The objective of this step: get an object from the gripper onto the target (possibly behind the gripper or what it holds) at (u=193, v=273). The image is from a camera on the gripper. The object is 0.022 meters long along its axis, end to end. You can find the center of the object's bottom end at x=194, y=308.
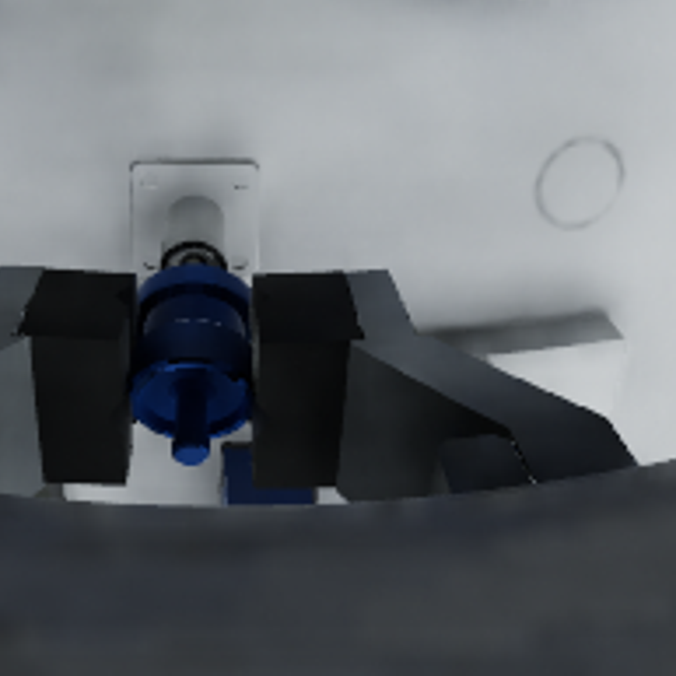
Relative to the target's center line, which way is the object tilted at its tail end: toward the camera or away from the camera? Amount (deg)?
12° away

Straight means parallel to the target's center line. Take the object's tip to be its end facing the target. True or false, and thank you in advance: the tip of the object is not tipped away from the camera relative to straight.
True

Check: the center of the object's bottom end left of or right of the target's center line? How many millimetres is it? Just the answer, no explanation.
0.3 mm right

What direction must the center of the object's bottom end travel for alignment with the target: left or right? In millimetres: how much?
0.3 mm left

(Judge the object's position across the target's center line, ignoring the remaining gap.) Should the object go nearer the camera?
Yes

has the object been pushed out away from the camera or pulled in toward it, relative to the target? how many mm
pushed out away from the camera, 1.7 mm

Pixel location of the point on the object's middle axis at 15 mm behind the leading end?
x=191, y=402

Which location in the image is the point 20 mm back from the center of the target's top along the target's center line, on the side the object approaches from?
x=190, y=361

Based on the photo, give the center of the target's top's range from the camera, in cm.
10.6 cm

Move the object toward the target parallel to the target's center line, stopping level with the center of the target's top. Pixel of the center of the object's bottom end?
x=195, y=284

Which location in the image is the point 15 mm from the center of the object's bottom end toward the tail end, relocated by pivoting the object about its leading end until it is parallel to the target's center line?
x=192, y=379

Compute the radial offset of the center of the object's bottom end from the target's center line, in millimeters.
1.7
